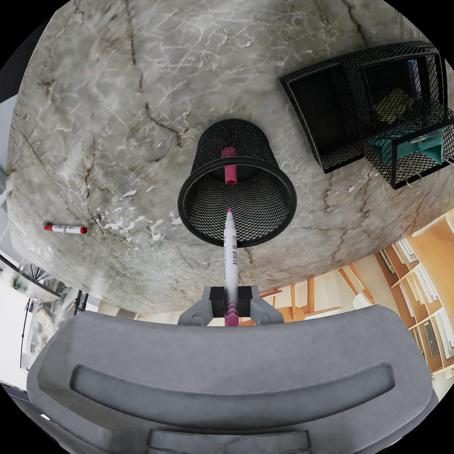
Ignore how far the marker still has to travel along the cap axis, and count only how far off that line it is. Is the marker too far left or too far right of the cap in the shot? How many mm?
Left, 2.3 mm

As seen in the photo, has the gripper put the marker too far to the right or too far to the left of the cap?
It has put it too far to the left.

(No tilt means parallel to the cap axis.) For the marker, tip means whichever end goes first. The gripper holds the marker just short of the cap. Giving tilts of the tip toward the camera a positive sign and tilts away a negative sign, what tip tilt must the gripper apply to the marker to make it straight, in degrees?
+17°

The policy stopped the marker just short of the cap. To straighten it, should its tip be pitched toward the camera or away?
Its tip should be pitched toward the camera.

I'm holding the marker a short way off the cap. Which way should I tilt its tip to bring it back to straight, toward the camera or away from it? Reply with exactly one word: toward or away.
toward
